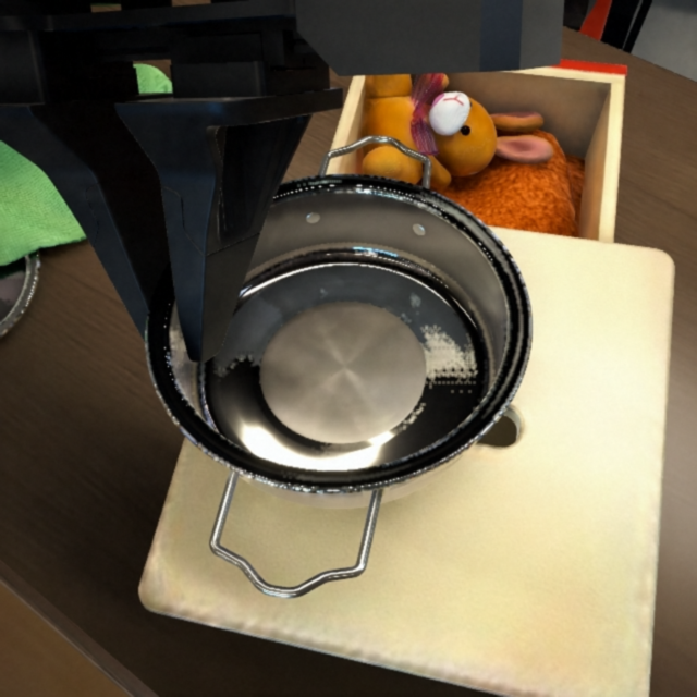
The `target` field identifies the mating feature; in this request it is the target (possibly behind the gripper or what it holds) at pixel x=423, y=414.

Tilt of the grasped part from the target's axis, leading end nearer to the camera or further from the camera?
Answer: Nearer
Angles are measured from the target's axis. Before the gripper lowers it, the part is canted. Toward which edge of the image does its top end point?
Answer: Right
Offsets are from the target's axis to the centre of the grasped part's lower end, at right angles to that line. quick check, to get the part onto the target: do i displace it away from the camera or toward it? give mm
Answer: toward the camera, 8 mm
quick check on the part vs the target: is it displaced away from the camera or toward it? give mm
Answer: away from the camera, 8 mm
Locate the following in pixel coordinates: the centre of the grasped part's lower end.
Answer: x=342, y=369
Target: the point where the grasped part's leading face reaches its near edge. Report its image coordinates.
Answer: x=352, y=507
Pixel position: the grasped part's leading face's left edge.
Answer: x=198, y=379
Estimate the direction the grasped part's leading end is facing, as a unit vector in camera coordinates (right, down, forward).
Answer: [0.04, 0.54, 0.84]
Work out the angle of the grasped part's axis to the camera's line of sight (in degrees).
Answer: 31°
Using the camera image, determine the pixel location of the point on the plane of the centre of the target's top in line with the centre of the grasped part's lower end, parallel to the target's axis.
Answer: x=349, y=396
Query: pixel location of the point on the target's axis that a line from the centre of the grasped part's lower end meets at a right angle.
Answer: x=424, y=388
